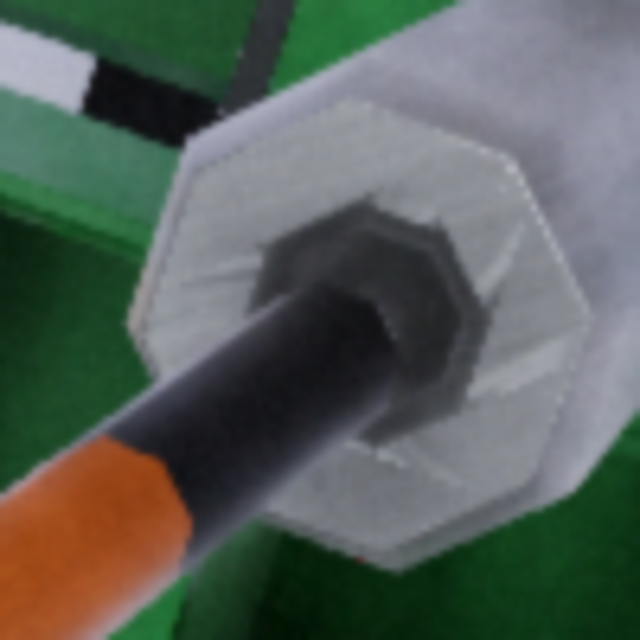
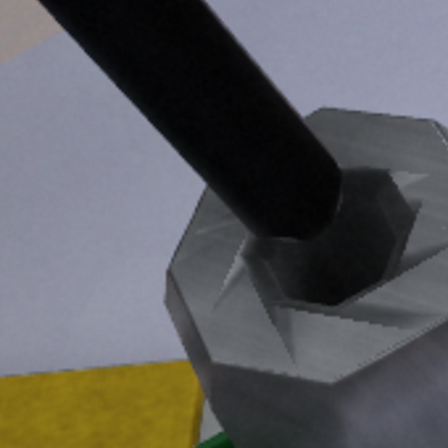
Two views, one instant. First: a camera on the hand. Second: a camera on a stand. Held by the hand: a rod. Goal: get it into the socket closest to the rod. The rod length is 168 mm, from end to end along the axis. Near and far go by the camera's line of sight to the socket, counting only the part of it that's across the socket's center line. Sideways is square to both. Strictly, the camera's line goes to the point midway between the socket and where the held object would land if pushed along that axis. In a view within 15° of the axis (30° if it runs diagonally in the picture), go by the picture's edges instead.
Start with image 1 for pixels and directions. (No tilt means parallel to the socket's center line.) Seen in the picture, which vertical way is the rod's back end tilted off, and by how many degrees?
Down, 8°
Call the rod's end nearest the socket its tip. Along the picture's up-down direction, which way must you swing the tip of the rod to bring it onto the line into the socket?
Downward
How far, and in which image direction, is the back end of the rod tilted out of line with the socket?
11° to the left
